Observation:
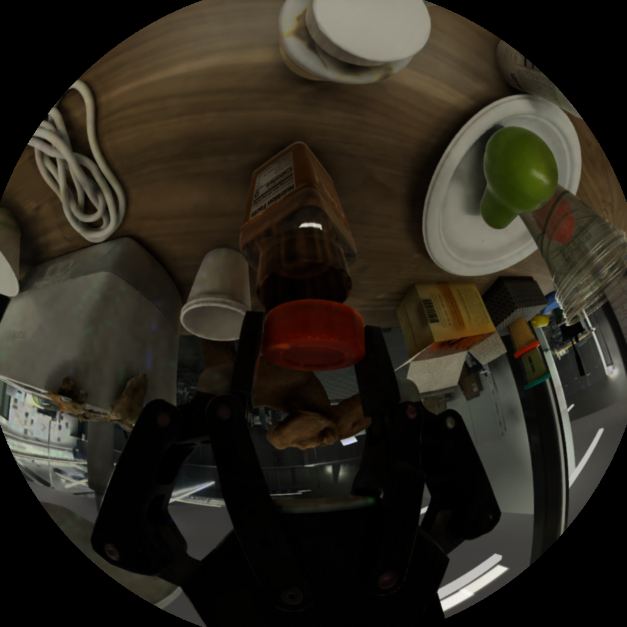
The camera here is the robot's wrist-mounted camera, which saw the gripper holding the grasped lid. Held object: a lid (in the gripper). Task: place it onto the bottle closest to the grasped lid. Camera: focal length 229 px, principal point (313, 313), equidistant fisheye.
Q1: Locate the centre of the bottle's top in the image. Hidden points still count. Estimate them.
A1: (304, 292)
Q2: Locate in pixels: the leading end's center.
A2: (314, 325)
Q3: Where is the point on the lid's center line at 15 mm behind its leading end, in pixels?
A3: (313, 357)
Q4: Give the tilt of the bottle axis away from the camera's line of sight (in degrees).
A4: 54°
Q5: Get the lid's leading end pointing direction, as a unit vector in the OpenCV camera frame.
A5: [0.02, -0.87, 0.49]
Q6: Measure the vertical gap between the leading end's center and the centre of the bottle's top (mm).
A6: 4.7 mm
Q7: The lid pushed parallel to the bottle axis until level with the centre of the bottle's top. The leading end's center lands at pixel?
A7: (312, 316)
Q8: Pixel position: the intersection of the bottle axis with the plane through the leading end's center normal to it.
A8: (305, 303)
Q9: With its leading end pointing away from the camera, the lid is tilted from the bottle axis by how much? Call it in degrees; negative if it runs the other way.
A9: -1
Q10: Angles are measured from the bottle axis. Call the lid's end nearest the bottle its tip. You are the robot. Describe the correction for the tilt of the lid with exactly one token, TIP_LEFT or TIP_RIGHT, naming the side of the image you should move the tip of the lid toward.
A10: TIP_LEFT
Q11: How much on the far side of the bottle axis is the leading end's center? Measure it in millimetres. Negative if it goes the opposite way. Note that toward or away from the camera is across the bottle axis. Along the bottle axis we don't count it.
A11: 19.0
